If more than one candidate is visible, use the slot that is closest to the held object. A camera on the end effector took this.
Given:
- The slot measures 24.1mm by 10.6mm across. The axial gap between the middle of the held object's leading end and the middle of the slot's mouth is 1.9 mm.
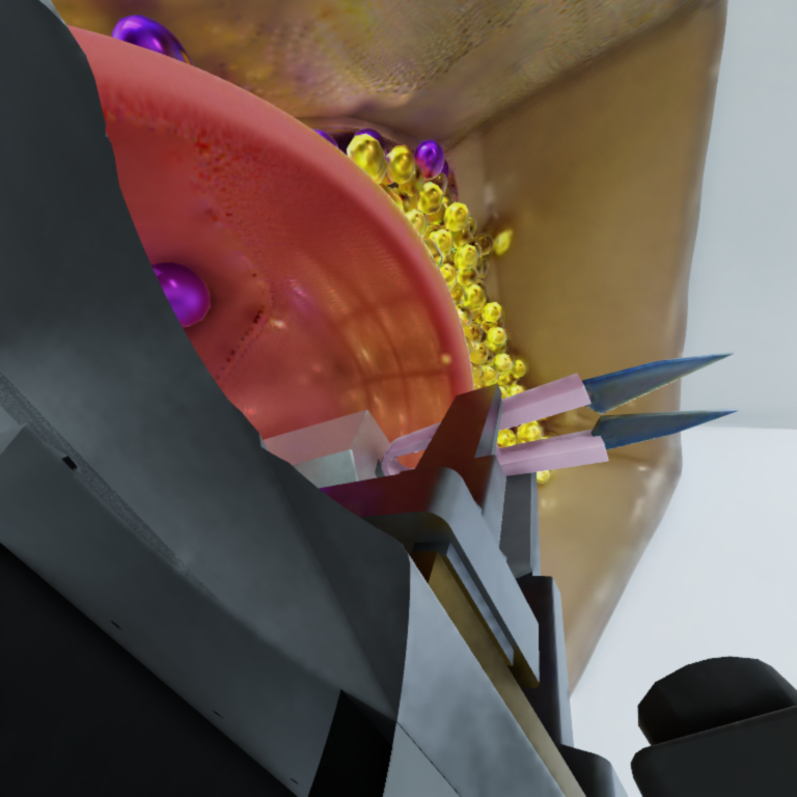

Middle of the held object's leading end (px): (387, 467)
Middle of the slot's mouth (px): (386, 489)
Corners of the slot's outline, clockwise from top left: (378, 457), (397, 503), (395, 521), (374, 472)
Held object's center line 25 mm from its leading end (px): (441, 454)
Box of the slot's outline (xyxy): [374, 457, 397, 521]
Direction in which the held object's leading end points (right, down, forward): [-0.84, 0.30, 0.44]
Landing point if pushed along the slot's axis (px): (383, 468)
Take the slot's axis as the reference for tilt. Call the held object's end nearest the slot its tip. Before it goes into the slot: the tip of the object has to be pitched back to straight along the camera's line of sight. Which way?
Toward the lens
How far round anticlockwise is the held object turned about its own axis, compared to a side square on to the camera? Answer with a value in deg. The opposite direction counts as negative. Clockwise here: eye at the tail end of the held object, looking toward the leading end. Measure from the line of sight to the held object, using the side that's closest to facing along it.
32
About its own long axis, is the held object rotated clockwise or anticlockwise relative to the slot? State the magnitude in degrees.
Anticlockwise, 1°
